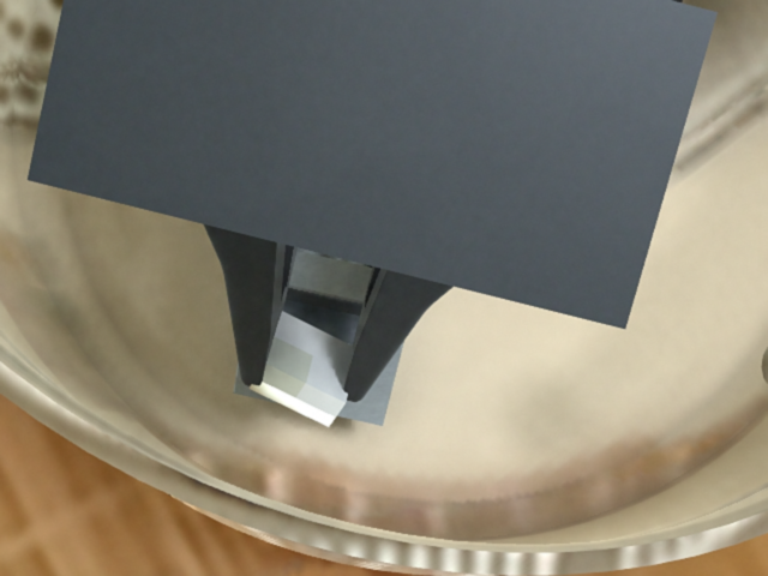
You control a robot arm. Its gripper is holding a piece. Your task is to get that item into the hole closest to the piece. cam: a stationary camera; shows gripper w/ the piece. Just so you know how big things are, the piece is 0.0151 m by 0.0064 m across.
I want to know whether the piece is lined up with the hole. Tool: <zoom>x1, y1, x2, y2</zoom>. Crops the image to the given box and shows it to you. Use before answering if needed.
<zoom>200, 150, 480, 430</zoom>
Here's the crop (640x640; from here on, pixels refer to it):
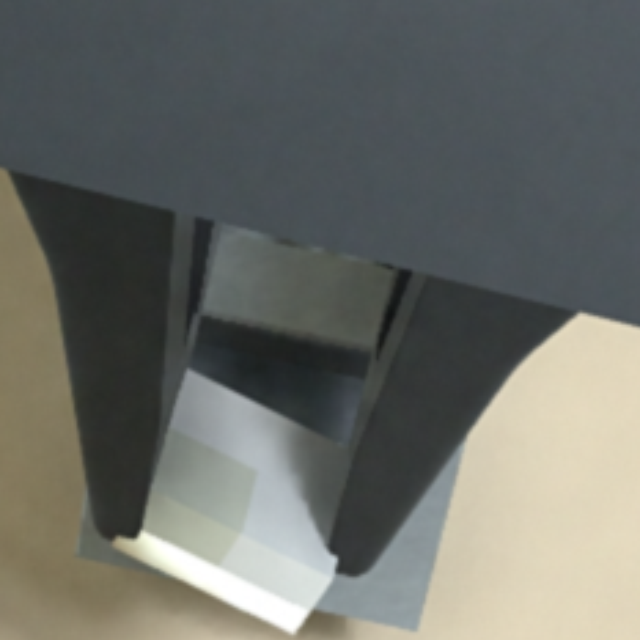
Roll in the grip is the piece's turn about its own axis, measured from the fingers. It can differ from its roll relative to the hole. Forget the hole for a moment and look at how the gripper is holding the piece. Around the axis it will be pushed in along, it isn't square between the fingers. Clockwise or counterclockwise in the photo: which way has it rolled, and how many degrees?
clockwise, 16 degrees
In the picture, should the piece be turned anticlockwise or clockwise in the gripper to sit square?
anticlockwise
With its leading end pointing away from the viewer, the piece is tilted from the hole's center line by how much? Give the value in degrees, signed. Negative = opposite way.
3
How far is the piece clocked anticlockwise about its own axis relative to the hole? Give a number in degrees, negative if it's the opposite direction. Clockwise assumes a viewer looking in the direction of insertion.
-18
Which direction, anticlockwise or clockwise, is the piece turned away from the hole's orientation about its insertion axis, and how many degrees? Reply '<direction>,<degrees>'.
clockwise,18
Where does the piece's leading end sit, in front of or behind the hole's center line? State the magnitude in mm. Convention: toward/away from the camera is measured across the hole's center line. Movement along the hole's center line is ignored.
In front, 8.1 mm
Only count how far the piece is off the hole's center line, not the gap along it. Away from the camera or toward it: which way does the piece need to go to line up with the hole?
away
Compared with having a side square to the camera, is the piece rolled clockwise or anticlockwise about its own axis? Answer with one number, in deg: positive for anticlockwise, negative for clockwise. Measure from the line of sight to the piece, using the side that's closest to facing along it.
-15
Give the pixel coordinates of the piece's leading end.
(254, 439)
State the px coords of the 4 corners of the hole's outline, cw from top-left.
(178, 309), (404, 359), (383, 453), (161, 404)
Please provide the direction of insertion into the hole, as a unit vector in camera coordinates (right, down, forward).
[0.12, -0.60, 0.79]
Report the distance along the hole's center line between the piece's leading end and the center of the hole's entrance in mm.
17.5 mm
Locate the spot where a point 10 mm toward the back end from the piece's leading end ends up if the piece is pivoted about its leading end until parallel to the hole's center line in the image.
(232, 524)
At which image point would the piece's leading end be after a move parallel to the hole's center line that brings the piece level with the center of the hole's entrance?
(289, 303)
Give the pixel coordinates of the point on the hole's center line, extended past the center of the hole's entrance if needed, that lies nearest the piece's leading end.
(247, 519)
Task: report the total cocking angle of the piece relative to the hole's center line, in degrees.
3 degrees
